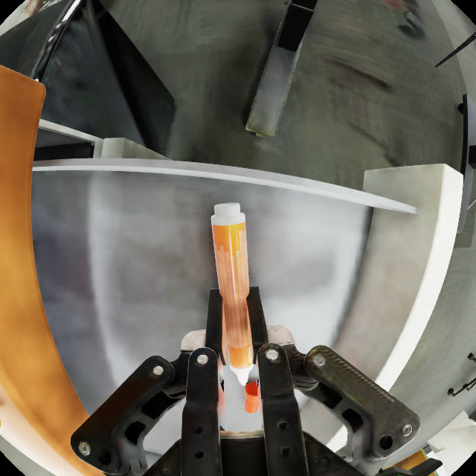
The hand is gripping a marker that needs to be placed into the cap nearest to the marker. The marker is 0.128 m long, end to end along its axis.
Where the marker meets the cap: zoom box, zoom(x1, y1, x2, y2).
zoom(200, 330, 300, 430)
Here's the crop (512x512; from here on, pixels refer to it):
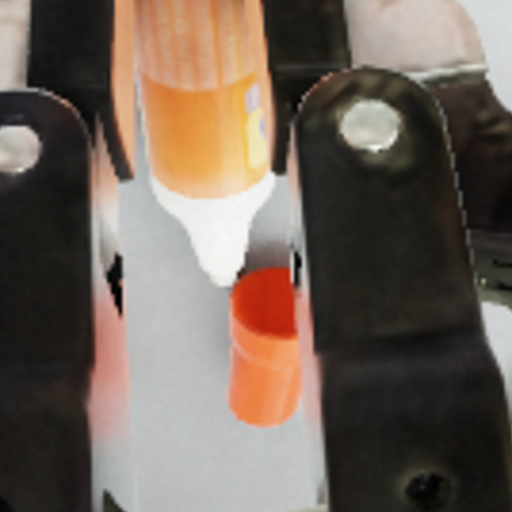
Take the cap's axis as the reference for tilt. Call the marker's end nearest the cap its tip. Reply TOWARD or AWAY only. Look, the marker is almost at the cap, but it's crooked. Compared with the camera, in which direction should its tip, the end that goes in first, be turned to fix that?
TOWARD
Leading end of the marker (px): [223, 279]
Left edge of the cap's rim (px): [235, 297]
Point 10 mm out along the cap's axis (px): [288, 259]
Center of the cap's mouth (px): [280, 302]
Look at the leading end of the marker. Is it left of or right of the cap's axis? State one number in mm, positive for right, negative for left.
-8.5
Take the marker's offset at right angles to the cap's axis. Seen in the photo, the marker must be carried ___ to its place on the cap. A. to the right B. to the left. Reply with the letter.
A
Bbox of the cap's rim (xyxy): [236, 270, 325, 335]
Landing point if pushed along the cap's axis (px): [223, 286]
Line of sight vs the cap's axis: 39.3 deg
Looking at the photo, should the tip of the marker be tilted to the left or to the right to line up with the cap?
To the left.
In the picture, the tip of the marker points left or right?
right
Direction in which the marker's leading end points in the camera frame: [0.07, 0.96, 0.27]
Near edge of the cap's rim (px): [276, 335]
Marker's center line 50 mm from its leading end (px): [199, 34]
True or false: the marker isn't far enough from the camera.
False
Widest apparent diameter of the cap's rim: 90 px
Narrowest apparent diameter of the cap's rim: 64 px
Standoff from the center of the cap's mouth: 1.7 mm
